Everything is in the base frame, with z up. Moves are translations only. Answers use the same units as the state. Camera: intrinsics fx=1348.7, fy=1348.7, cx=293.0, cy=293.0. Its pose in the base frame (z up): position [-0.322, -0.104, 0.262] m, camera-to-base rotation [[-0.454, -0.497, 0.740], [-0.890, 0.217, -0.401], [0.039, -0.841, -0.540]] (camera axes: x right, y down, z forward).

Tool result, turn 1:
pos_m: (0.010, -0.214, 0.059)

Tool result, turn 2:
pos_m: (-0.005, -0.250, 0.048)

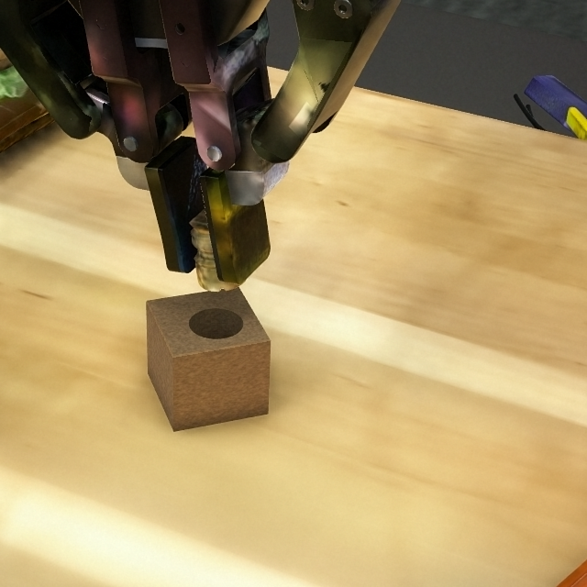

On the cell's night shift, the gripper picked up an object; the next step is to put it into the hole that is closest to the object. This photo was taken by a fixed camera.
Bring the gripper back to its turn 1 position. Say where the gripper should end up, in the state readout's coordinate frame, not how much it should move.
(0.010, -0.214, 0.059)

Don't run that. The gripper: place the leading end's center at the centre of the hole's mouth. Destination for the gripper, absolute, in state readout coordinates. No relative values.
(-0.008, -0.246, 0.036)
